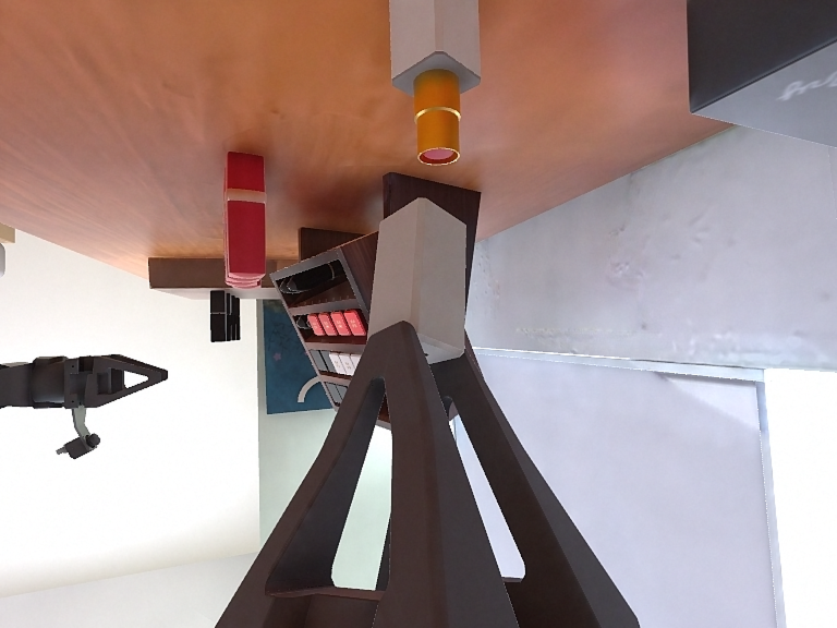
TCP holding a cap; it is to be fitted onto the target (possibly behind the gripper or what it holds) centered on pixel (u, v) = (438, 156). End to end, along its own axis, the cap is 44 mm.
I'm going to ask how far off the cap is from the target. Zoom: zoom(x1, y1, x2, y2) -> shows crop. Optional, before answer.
zoom(290, 110, 550, 370)
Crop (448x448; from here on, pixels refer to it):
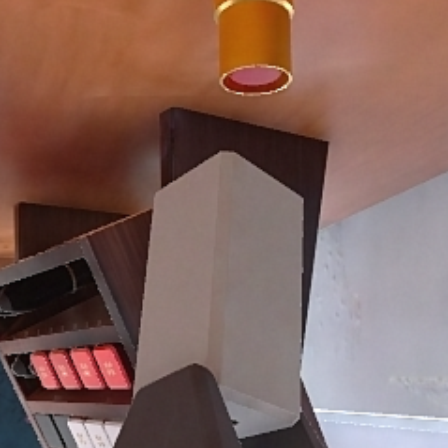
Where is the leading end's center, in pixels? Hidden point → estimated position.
(228, 199)
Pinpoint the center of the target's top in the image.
(255, 80)
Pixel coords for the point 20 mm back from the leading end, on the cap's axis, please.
(222, 293)
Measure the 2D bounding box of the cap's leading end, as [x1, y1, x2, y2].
[149, 147, 308, 242]
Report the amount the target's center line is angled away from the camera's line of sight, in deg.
68
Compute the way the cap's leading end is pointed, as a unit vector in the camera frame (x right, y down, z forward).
[0.06, -0.92, 0.39]
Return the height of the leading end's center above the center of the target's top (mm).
19.9
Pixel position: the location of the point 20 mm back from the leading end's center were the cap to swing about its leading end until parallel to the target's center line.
(231, 305)
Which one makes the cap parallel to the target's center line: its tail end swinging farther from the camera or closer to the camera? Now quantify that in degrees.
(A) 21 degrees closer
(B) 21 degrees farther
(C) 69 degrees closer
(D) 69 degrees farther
B
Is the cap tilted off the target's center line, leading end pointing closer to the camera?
no
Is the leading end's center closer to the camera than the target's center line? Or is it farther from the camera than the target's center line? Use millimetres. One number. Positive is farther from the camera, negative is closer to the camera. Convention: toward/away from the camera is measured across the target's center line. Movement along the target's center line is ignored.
6.2
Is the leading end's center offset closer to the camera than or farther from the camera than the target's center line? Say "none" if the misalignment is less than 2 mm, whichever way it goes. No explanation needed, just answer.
farther
